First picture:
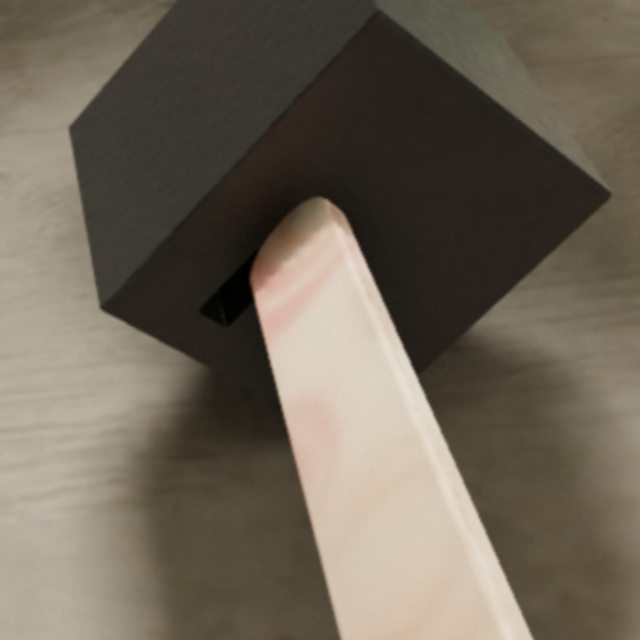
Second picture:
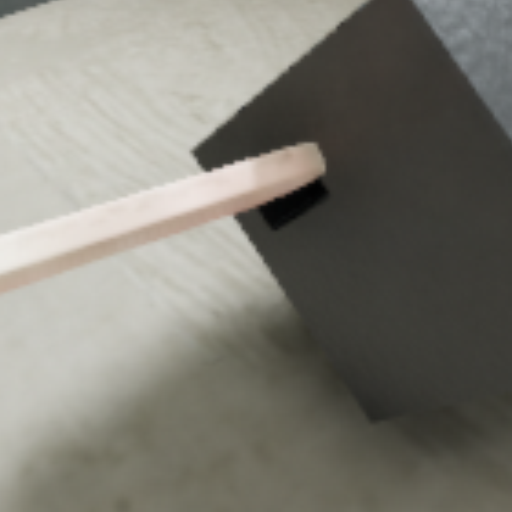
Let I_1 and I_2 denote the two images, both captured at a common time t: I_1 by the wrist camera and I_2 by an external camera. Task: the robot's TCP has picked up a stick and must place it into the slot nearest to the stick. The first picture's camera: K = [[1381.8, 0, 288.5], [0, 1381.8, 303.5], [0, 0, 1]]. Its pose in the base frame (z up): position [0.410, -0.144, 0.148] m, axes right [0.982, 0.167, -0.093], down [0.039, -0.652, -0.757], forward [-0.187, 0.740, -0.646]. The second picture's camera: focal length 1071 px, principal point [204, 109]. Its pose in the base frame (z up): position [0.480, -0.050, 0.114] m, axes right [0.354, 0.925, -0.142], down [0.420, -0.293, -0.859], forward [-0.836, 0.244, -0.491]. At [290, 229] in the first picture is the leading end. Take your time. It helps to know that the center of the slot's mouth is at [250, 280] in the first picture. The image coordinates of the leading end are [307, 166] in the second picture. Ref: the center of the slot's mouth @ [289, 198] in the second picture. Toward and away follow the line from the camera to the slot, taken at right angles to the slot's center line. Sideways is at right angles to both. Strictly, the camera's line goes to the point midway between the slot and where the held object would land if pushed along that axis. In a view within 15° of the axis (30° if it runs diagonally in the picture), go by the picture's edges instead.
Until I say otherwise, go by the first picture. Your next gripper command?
Tilt the stick's back end 14 degrees to the far side, pivoting on its leading end. Move the stick 0.69 cm left and 0.71 cm to the far side. Then slide it straight in.
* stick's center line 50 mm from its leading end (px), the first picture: [360, 437]
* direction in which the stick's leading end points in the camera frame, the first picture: [-0.13, -0.44, 0.89]
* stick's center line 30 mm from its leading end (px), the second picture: [103, 233]
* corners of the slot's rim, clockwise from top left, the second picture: [251, 199], [307, 161], [332, 197], [273, 232]
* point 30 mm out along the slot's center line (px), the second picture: [112, 321]
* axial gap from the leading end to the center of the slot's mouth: 0.17 cm
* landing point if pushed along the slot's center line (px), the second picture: [317, 160]
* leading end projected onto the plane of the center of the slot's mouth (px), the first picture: [287, 221]
